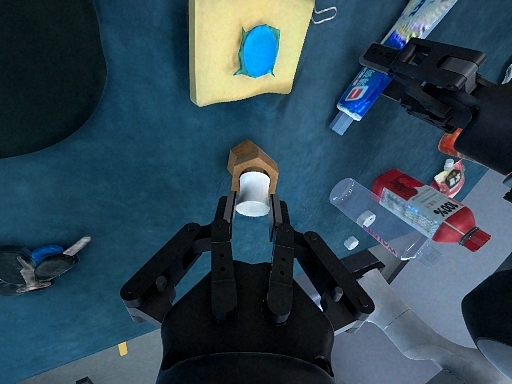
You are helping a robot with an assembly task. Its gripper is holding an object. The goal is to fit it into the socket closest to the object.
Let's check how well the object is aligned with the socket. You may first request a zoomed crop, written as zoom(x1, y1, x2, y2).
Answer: zoom(210, 150, 310, 250)
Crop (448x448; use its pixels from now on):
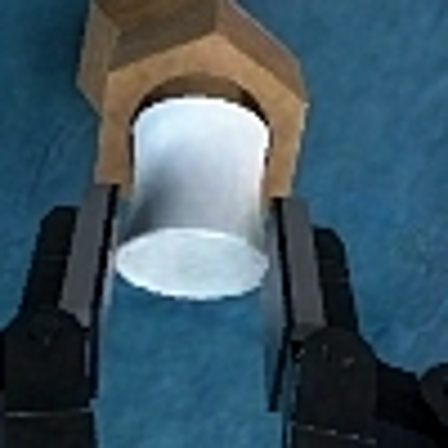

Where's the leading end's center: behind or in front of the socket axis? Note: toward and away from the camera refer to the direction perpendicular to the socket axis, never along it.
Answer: in front

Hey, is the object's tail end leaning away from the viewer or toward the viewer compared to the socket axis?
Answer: away

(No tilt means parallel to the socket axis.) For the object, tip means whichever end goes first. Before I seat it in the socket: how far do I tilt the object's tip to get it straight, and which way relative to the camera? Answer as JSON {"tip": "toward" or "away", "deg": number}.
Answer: {"tip": "away", "deg": 37}
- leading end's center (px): [200, 135]
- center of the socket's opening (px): [199, 142]
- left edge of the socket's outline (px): [127, 138]
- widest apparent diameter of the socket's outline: 144 px
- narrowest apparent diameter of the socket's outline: 133 px
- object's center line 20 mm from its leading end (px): [195, 220]
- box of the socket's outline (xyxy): [127, 73, 270, 206]
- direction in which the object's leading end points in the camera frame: [0.05, -0.88, 0.48]

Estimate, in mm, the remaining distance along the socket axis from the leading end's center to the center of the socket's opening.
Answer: Can't tell exactly at this size: roughly 0 to 14 mm. A closer look would settle it.
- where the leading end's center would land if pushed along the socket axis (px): [201, 120]
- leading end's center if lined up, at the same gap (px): [198, 157]
